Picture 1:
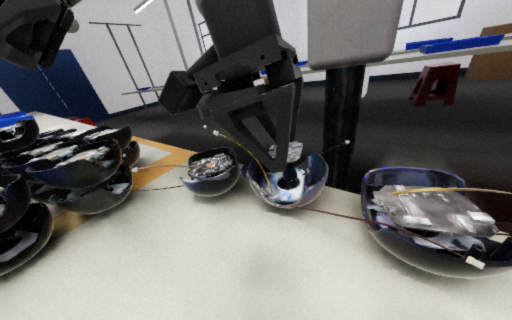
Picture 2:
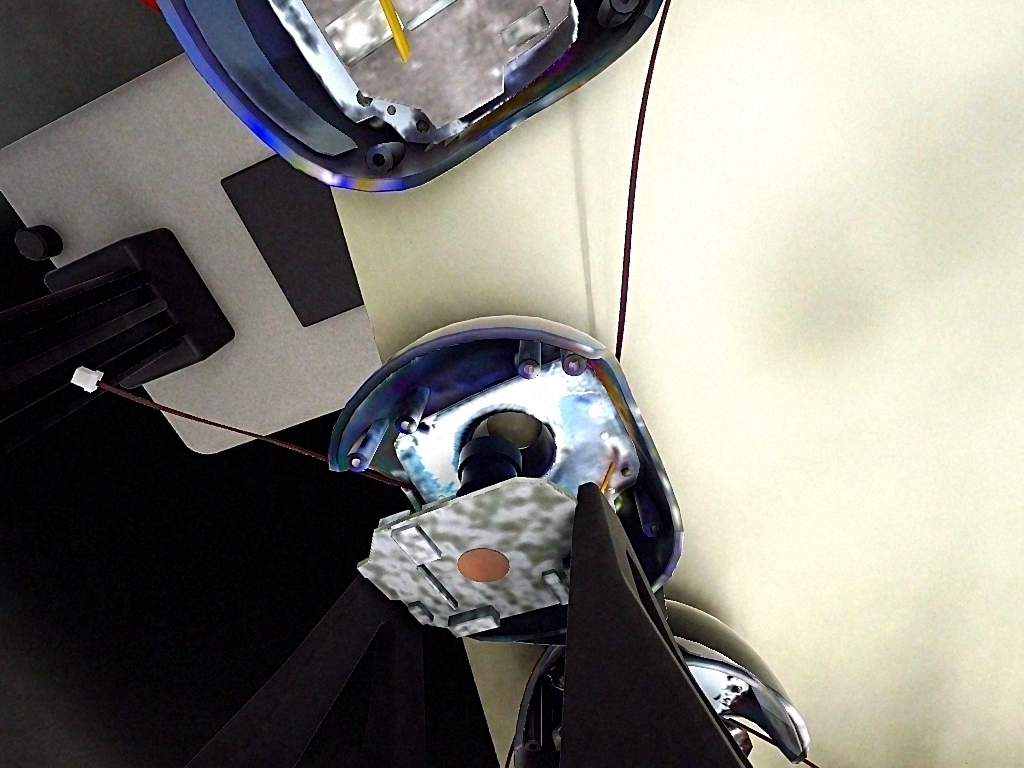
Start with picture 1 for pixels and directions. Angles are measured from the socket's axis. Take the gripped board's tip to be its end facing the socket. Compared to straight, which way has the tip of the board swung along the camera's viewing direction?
Toward the camera
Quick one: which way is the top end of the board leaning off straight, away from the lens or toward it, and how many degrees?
Away from the lens, 5°
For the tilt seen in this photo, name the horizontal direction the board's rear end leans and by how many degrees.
Left, 9°
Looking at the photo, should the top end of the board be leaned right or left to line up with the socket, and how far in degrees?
Right, 9°
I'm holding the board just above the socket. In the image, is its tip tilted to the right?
Yes
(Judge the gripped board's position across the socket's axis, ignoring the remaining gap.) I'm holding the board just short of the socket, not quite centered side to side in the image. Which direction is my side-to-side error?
Rightward.
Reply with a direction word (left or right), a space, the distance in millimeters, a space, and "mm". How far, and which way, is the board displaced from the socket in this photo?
right 4.1 mm
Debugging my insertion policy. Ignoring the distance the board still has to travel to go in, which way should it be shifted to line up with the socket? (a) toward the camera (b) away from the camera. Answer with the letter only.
a
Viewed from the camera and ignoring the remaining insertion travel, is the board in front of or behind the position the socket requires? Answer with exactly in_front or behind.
behind
